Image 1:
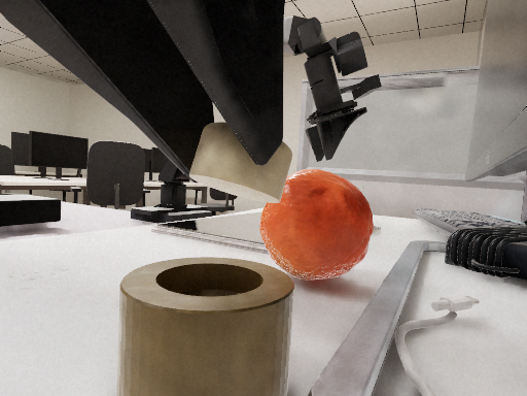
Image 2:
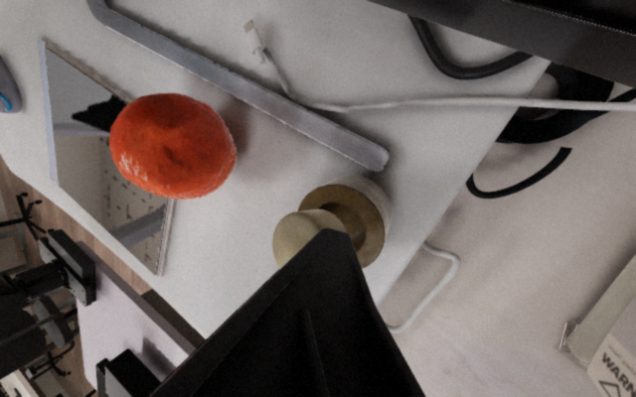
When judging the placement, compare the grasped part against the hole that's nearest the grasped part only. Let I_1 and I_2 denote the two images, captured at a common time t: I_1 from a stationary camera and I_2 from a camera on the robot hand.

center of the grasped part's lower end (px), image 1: (234, 190)
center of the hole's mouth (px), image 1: (210, 277)
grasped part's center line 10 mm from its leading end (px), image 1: (243, 160)
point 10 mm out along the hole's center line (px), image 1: (212, 247)
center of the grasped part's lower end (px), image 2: (320, 241)
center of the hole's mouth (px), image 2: (336, 230)
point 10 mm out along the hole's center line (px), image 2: (330, 236)
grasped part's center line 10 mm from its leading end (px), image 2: (307, 245)
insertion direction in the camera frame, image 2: [0.40, -0.25, 0.88]
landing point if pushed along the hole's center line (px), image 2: (340, 219)
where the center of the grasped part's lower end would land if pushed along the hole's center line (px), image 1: (230, 280)

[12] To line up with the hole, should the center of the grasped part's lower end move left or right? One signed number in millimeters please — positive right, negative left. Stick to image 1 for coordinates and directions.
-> -6.3

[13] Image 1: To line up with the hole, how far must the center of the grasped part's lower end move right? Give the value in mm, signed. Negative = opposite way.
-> -6.3

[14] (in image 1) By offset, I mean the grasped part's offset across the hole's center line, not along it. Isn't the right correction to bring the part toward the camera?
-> No

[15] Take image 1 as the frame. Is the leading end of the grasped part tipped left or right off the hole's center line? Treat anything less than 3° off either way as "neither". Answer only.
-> left

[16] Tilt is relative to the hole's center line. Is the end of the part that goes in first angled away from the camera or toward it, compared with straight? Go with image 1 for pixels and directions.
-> toward

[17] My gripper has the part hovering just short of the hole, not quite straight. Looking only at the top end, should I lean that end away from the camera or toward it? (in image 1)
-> Toward the camera.

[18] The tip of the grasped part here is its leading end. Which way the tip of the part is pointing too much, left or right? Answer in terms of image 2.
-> It points too much to the right.

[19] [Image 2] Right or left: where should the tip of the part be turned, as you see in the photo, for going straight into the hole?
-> left
